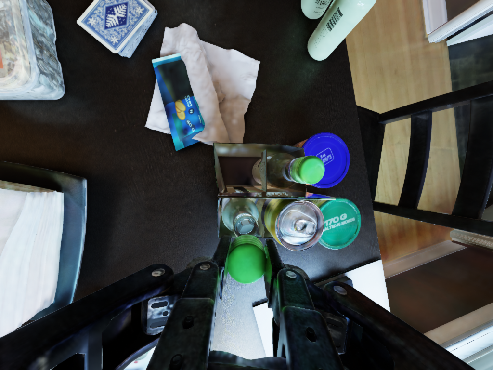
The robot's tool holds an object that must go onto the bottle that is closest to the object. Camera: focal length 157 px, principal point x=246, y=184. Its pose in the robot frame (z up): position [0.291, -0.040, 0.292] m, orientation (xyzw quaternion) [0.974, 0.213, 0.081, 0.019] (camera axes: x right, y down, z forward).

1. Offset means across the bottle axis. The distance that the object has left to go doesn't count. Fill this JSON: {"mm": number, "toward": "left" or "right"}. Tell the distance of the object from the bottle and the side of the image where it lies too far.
{"mm": 6.3, "toward": "left"}
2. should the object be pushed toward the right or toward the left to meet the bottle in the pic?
toward the right
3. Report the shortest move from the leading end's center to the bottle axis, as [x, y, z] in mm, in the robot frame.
[3.0, 5.9, 0.0]
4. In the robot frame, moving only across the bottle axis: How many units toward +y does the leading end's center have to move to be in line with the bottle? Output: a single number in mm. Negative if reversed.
5.9
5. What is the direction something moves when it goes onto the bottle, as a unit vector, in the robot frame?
[0.00, 0.00, -1.00]
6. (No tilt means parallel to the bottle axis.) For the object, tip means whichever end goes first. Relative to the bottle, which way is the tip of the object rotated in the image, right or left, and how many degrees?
Right, 7 degrees
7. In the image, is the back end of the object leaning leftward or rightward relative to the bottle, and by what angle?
Leftward, 7°
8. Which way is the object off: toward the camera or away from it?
Away from the camera, 2.2 mm.
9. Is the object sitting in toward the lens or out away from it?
out
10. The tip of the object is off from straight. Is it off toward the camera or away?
away
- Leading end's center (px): x=246, y=251
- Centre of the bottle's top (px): x=248, y=234
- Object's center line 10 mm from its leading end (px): x=246, y=258
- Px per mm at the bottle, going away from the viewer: 1.1
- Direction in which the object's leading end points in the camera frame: [0.00, 0.00, 1.00]
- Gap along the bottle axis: 22.5 mm
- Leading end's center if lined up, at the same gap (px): x=253, y=245
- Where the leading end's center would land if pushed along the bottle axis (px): x=242, y=239
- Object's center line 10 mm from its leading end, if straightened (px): x=249, y=259
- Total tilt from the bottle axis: 10°
